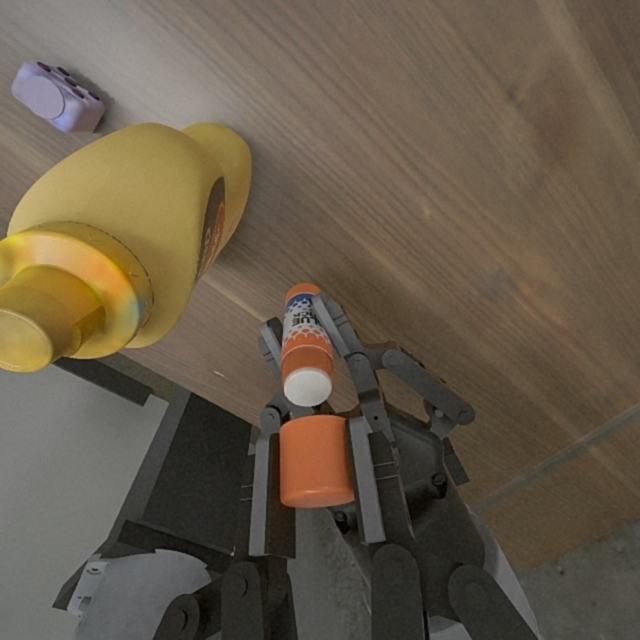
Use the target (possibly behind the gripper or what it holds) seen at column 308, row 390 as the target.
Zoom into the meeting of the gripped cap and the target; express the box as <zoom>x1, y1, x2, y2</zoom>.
<zoom>170, 290, 420, 540</zoom>
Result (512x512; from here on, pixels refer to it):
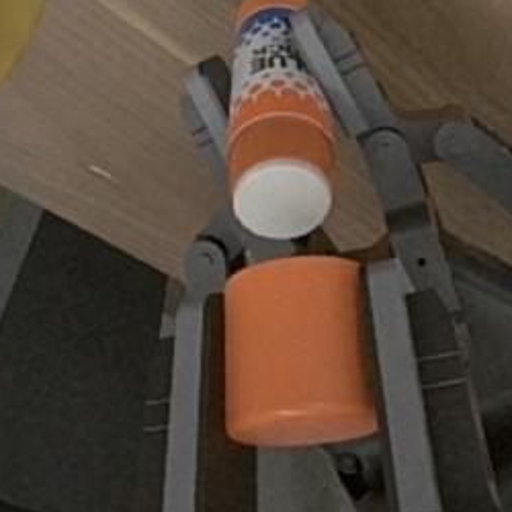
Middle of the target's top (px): [283, 205]
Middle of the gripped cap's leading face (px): [299, 283]
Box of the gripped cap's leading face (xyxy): [224, 255, 372, 308]
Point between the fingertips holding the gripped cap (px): [303, 331]
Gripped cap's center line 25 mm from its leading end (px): [309, 435]
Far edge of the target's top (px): [285, 241]
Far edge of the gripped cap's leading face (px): [300, 307]
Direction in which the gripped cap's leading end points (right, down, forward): [-0.08, -0.79, 0.60]
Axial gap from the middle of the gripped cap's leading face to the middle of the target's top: 30.8 mm
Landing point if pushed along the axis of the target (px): [291, 177]
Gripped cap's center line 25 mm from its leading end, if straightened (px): [308, 409]
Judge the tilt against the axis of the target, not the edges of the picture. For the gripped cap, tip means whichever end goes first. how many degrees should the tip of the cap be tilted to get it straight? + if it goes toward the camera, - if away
-23.2°
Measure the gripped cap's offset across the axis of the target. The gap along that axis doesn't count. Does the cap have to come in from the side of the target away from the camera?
No
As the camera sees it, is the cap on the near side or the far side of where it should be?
the near side
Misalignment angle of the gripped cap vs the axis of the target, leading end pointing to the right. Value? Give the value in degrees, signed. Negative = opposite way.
-0.2
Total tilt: 23.2°
